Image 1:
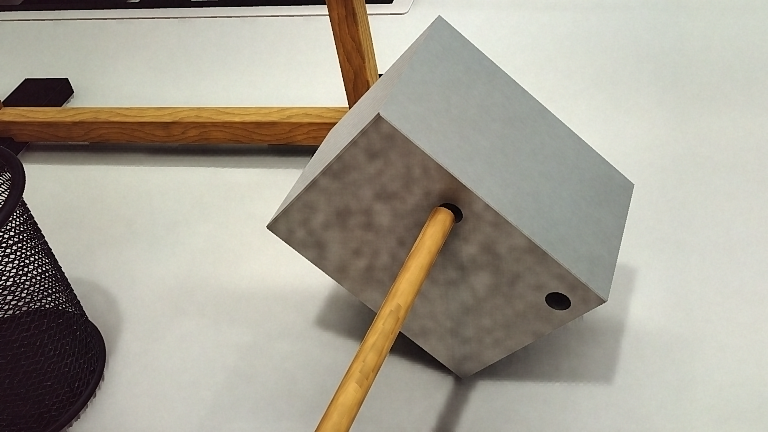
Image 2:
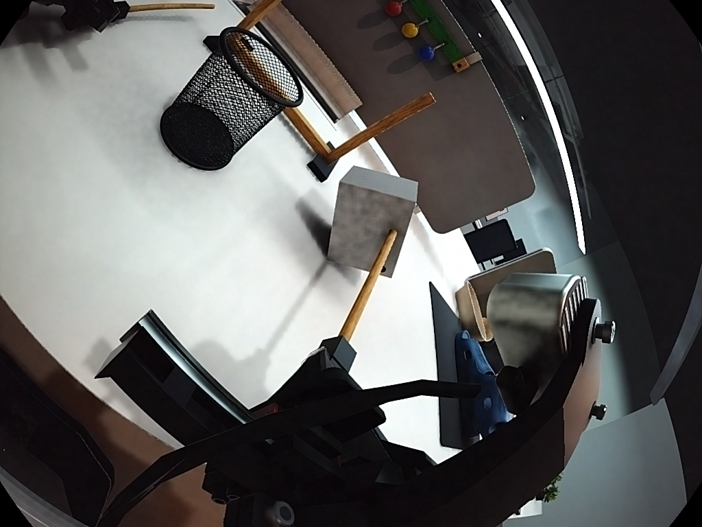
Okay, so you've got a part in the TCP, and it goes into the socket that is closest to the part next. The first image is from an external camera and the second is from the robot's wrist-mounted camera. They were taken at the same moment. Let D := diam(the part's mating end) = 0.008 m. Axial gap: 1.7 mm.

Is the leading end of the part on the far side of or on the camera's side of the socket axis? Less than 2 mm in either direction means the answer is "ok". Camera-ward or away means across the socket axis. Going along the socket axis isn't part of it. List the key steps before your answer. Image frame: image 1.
Image 1: leading end at [444, 213], socket at [449, 213]
Image 2: leading end at [393, 232], socket at [392, 232]
Let g be the gap along the axis, d the offset away from image 1's camera, and s the offset to the right in image 1
s ≈ -1.5 mm
In image 1 it looks 0.7 mm out along the axis: 0.7 g + 0.71 d = 0.7
In image 2 it looks 0.2 mm across the axis (right is positive): -0.95 d + 0.3 s = 0.2
Solving: g = 1.7 mm, d = -0.7 mm
So: ok
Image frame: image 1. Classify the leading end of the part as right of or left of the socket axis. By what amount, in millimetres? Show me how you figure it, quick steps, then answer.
Leading end at [444, 213], socket at [449, 213]
Gap along the axis ≈ 1.7 mm
Pushed straight in, it lands at [446, 210]
Its miss has a component of 4.6 px left
Scale that way ≈ 3.06 px/mm
Offset = 4.6 / 3.06 = 1.5 mm
So: Left, 1.5 mm
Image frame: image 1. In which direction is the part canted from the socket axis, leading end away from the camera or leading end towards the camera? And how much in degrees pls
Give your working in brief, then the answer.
Leading end at [444, 213]
50 mm back along its center line: [384, 330]
If it were straight, that would be at [393, 325]
The difference has a component of 8.8 px away from the camera
At about 2.09 px/mm, that's 8.8 / 2.09 = 4.2 mm
Its tail end leans asin(4.2 / 50) = 5° that way, so its leading end points towards the camera
So: Towards, 5°
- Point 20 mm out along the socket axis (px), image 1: [431, 254]
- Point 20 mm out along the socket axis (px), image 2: [390, 242]
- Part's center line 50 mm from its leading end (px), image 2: [382, 256]
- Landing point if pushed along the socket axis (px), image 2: [393, 231]
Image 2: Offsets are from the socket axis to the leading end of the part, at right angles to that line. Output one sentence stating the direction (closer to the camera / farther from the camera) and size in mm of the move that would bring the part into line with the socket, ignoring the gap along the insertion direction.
Move it 1.6 mm farther from the camera.
